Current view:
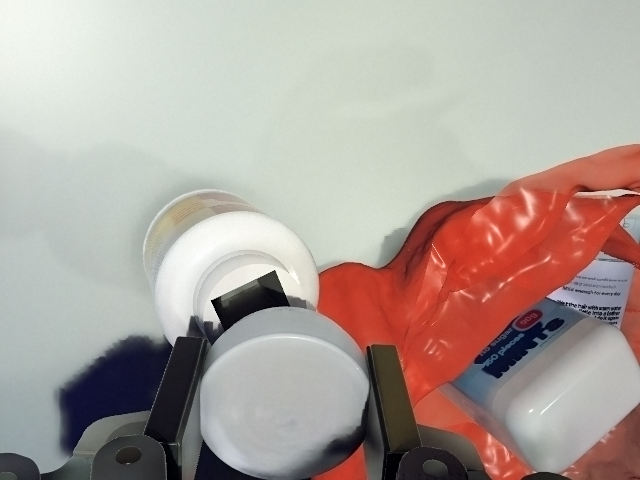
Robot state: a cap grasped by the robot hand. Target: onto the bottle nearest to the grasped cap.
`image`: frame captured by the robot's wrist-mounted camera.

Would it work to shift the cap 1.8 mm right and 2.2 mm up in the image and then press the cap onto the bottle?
Not yet. Swing the cap's back end 16 degrees right and 10 degrees up in the image, pivoting on its leading end. Then make that move, and push it straight on.

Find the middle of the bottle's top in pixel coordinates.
[256, 315]

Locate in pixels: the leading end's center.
[285, 372]

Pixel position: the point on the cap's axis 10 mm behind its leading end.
[285, 397]

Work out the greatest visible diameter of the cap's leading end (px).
148

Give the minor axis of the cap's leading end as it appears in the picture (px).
124

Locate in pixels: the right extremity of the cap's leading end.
[359, 374]

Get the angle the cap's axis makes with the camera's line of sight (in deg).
34

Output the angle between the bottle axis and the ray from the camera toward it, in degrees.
23

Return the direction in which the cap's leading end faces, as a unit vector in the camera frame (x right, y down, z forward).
[-0.04, -0.38, 0.92]

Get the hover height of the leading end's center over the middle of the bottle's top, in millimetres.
37.6

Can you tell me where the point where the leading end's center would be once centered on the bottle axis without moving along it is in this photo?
[292, 362]

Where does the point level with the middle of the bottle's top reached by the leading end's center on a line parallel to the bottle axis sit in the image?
[250, 322]
